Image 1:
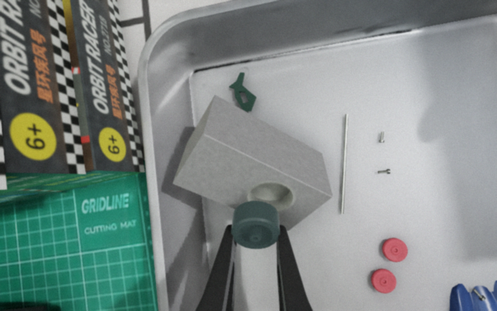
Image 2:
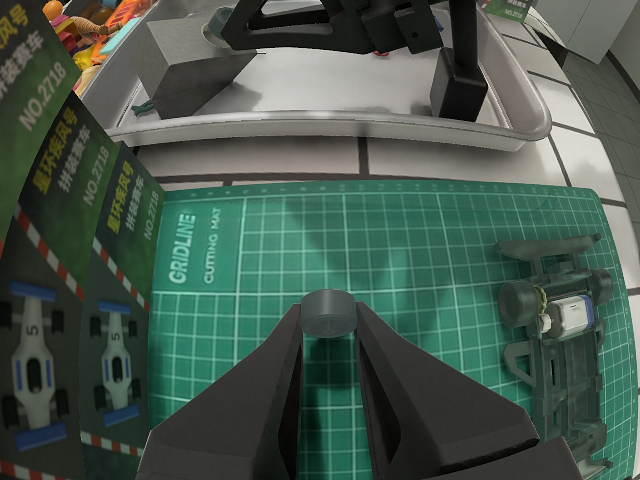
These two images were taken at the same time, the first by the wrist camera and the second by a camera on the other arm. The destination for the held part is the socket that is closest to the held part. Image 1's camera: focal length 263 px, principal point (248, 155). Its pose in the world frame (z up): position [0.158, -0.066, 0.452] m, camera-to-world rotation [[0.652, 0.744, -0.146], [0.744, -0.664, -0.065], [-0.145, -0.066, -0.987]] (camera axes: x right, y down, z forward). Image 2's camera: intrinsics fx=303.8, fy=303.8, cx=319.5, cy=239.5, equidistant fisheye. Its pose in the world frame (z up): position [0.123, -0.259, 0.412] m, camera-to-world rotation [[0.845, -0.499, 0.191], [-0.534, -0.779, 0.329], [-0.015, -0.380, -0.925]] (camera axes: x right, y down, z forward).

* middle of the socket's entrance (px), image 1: (270, 198)
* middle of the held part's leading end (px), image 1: (255, 215)
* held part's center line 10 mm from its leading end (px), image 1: (255, 233)
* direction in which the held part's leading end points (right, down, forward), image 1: [0.04, -0.59, 0.80]
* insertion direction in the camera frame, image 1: [0.05, -0.65, 0.75]
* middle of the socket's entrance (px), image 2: (218, 35)
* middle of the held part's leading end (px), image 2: (223, 30)
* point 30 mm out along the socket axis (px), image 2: (245, 1)
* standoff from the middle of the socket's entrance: 9.4 mm
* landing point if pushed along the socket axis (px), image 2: (215, 41)
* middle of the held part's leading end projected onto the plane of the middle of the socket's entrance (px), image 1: (256, 199)
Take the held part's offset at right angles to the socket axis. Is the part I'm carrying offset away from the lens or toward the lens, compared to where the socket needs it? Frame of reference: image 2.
It's offset toward the lens.
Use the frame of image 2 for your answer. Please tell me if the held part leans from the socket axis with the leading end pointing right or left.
right
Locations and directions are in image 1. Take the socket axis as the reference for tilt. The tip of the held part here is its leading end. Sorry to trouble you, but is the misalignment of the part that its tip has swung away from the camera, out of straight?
Yes
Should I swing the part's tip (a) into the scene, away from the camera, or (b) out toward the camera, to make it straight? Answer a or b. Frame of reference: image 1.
b
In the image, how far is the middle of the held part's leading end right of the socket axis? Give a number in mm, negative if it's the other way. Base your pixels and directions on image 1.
-6.6
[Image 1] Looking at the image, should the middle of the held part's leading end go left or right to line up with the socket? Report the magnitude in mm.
right, 6.6 mm
